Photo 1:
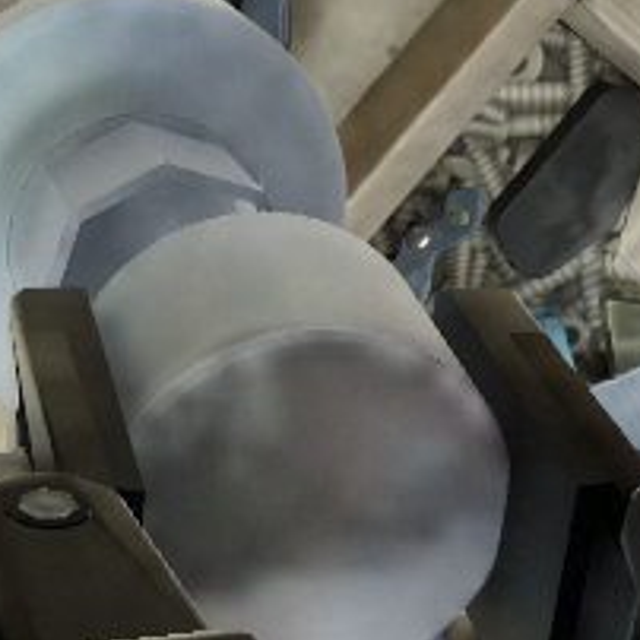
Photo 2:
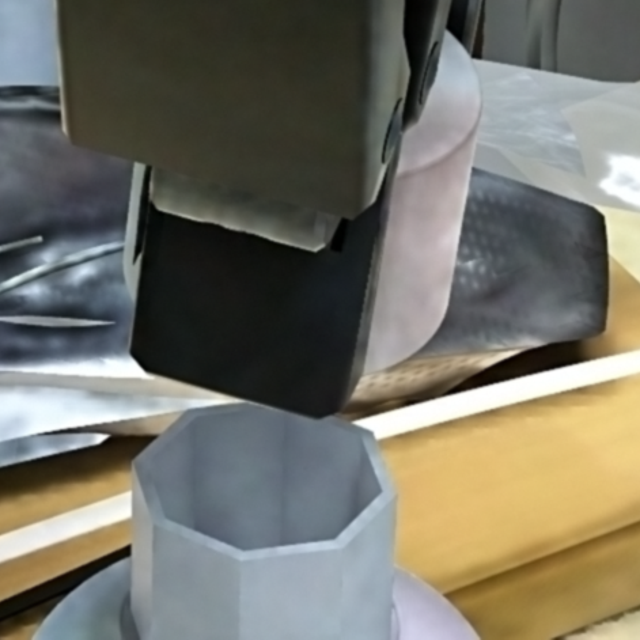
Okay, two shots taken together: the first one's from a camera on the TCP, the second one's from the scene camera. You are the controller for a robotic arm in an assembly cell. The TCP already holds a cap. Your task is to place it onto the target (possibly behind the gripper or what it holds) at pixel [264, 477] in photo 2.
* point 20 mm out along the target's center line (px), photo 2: (268, 317)
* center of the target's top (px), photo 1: (170, 295)
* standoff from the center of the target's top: 23.1 mm
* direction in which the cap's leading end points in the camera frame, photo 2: [-0.12, 0.79, 0.60]
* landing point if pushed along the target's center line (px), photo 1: (196, 304)
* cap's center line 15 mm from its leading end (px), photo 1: (279, 459)
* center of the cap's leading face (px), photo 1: (246, 381)
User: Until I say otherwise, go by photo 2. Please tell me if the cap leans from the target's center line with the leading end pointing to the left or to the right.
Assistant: left
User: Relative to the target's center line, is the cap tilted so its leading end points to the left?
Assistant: yes
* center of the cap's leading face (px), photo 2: (285, 278)
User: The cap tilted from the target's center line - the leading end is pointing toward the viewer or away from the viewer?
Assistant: away
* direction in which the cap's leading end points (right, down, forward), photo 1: [-0.01, -0.45, 0.89]
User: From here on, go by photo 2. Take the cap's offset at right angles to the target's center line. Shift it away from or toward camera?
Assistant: Toward
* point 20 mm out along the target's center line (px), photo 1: (209, 360)
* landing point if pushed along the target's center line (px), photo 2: (280, 462)
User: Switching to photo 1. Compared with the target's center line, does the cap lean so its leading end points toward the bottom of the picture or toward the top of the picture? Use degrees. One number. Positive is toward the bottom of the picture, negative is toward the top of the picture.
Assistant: -6
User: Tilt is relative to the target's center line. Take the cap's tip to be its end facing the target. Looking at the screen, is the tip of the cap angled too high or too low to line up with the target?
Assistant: Too high
